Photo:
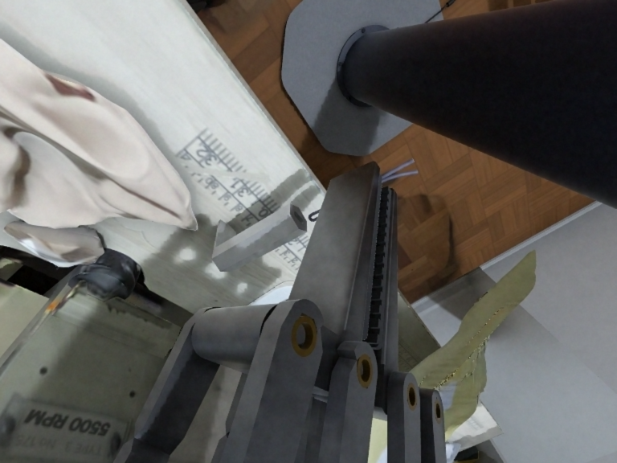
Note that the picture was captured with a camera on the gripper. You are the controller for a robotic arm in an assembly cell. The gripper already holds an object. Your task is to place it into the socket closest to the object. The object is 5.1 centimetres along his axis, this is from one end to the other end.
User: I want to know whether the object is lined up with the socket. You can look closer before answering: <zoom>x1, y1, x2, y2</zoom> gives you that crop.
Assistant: <zoom>250, 170, 350, 270</zoom>
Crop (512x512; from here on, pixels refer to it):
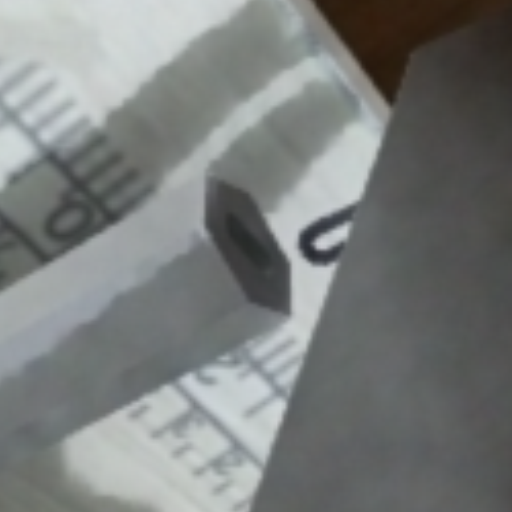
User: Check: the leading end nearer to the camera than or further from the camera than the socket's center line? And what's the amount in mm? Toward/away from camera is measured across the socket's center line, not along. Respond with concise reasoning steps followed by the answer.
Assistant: Leading end at [302, 255], socket at [249, 245]
Gap along the axis ≈ 3.9 mm
Pushed straight in, it lands at [267, 274]
Its miss has a component of 1.5 px further from the camera
Scale that way ≈ 4.05 px/mm
Offset = 1.5 / 4.05 = 0.4 mm
=> 0.4 mm further
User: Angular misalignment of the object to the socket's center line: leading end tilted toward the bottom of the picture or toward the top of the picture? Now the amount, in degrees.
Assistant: 0°
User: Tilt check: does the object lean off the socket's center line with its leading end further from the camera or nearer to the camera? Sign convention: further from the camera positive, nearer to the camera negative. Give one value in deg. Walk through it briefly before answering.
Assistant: If it were straight, the object would be seen about 70° from end-on
It's seen about 62° from end-on
Its tail end leans 70 - 62 = 8° nearer to the camera, so its leading end points further from the camera
=> 8
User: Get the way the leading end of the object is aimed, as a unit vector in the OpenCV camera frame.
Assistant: [-0.78, 0.40, 0.49]
